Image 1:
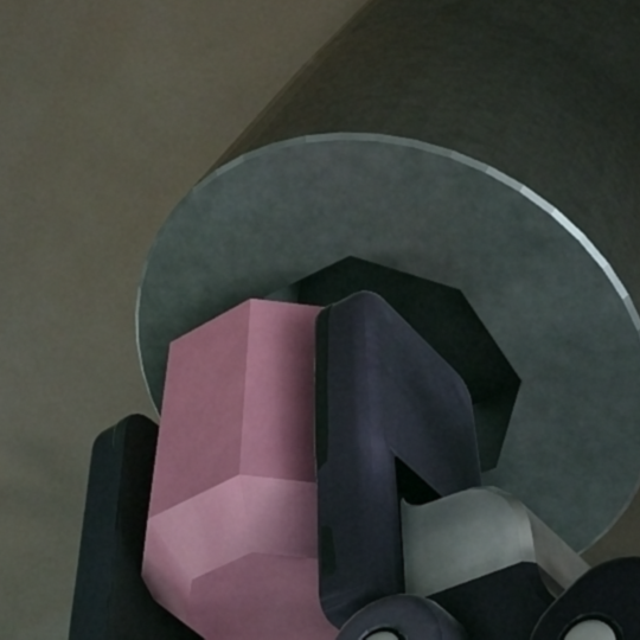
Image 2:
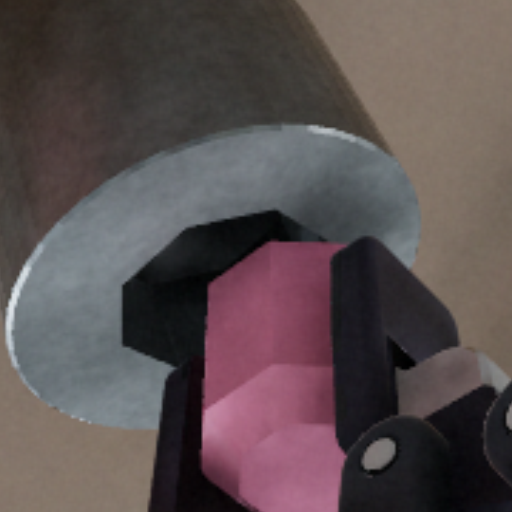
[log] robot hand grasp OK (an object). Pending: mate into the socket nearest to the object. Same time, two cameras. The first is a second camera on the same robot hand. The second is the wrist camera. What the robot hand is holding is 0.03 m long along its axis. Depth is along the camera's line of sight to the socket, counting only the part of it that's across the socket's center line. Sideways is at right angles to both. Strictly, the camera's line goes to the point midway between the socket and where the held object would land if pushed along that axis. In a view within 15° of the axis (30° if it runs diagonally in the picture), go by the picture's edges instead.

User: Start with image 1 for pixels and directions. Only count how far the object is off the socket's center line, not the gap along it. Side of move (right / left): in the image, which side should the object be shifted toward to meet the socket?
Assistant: Right
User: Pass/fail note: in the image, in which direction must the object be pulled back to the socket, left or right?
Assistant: Right
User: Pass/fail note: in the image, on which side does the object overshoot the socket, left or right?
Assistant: Left
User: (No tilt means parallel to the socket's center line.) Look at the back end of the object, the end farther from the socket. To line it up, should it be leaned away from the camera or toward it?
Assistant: Toward it
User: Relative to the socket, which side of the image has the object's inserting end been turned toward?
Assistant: Left
